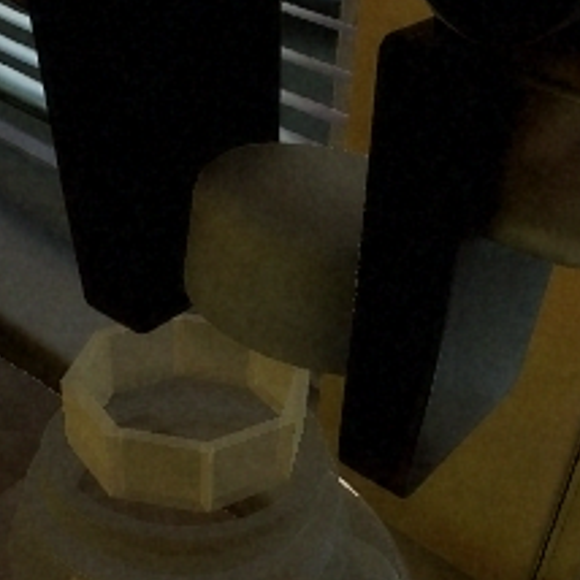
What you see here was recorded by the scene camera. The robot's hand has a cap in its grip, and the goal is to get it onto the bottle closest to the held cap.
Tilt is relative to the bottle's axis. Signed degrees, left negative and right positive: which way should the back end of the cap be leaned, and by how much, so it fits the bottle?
-4°
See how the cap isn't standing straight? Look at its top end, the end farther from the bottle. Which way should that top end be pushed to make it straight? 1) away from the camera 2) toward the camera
2
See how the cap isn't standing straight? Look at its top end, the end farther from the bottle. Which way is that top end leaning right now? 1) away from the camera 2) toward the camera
1
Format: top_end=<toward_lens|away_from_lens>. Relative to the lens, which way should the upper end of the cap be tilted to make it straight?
top_end=toward_lens
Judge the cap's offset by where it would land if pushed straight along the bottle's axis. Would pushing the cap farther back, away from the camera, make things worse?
Yes
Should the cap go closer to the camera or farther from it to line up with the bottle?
Closer
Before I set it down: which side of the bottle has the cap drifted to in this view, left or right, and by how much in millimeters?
Right, 12.6 millimeters
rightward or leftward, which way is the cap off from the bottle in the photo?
rightward
